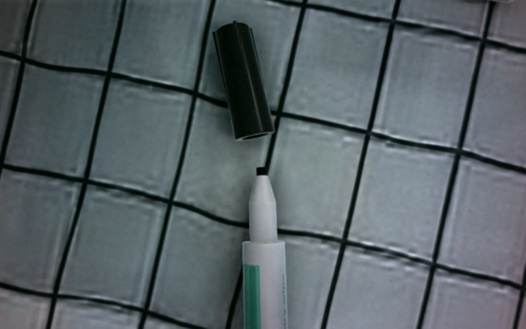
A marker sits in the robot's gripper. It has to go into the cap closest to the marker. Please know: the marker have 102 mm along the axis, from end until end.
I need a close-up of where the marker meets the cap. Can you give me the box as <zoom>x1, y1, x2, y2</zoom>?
<zoom>210, 120, 340, 250</zoom>
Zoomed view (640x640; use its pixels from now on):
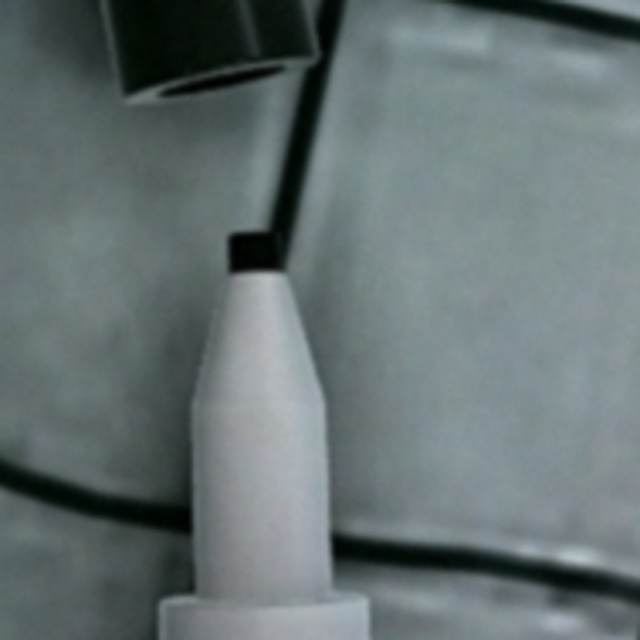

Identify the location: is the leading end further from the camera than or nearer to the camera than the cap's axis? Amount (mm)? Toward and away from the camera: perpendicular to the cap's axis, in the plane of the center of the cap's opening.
Can't tell exactly from this view: somewhere between 8.0 mm nearer and 3.0 mm further. A closer look or another angle would help.

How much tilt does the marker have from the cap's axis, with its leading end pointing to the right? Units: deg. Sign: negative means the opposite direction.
10

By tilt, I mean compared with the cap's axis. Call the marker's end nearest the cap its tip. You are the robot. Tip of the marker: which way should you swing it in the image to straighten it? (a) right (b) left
b

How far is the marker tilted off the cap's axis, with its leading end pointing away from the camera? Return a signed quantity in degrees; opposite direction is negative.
8
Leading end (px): [253, 234]
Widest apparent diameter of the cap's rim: 131 px
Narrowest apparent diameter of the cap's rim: 14 px
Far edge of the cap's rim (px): [222, 88]
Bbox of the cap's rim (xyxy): [157, 66, 285, 97]
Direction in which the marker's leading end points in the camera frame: [-0.03, -0.99, 0.16]
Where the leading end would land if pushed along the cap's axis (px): [219, 79]
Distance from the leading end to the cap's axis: 1.7 mm
